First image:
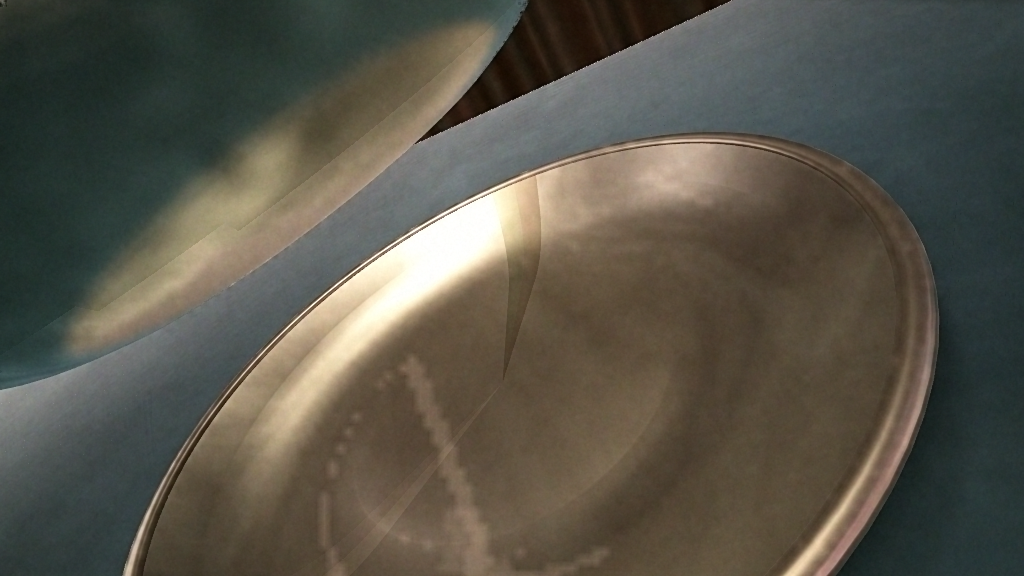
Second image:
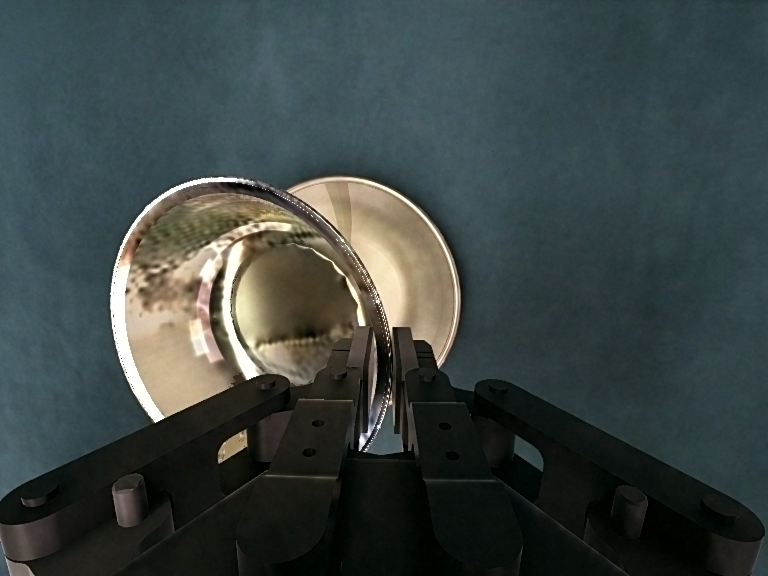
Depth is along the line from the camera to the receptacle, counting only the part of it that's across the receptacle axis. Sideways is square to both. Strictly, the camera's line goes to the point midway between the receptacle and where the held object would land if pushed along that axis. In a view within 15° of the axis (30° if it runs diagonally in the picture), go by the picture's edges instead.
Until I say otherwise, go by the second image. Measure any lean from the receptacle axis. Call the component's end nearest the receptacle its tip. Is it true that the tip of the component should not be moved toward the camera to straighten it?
Yes
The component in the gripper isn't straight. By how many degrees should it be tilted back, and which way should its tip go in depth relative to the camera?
5°, tip away from the camera
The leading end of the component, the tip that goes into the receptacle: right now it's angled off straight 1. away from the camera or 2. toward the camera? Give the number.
2
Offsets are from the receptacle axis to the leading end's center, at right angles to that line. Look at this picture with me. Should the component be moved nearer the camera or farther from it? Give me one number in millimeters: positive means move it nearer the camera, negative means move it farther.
+9 mm
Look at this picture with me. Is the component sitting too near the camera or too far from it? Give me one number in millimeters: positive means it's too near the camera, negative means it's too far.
-9 mm
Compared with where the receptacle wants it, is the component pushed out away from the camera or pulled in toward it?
Pushed out
